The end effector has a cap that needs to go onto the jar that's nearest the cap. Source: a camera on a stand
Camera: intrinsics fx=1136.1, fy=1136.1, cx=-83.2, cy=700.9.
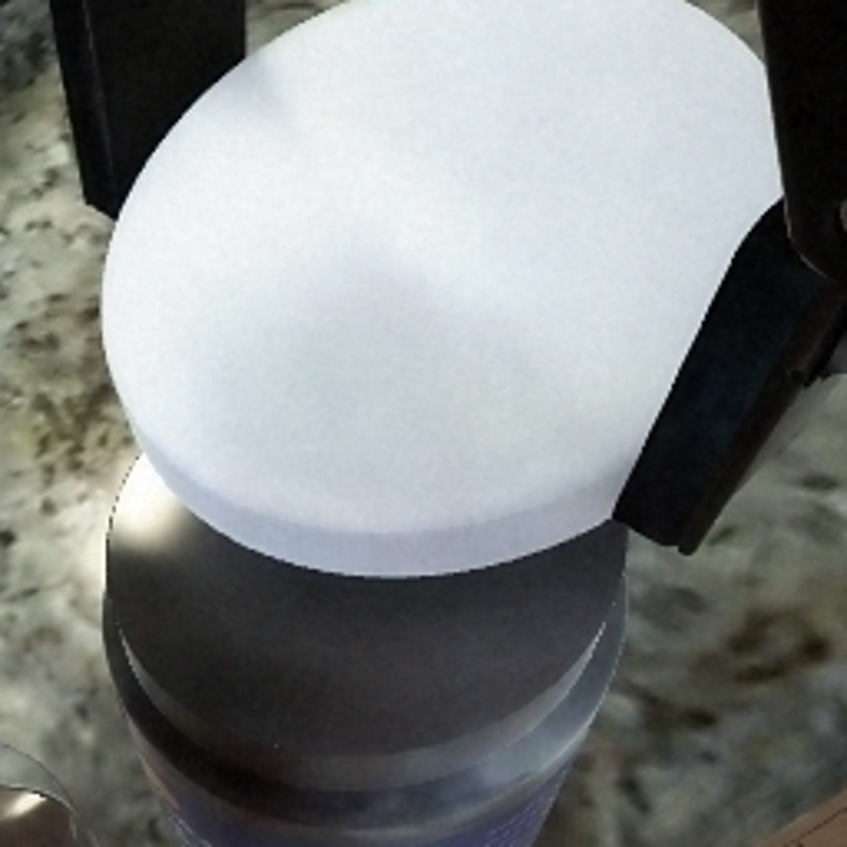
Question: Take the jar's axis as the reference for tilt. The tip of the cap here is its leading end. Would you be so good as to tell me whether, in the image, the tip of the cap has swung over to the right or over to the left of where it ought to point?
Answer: It has swung 2.6° over to the right.
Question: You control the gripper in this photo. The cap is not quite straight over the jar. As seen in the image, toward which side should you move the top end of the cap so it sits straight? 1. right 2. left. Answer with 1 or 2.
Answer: 1
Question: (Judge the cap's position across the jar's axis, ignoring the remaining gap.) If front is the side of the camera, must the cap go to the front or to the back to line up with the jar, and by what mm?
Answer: To the front, 18.2 mm.
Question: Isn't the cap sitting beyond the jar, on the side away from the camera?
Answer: Yes
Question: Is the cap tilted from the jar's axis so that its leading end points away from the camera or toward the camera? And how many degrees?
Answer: away, 8.5°
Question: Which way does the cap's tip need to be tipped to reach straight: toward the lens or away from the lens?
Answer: Toward the lens, by 8.5°.
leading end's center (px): [414, 298]
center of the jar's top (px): [346, 528]
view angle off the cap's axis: 33.6°
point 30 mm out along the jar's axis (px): [345, 360]
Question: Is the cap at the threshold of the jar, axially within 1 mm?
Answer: no
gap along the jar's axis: 17.6 mm
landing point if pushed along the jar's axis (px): [407, 400]
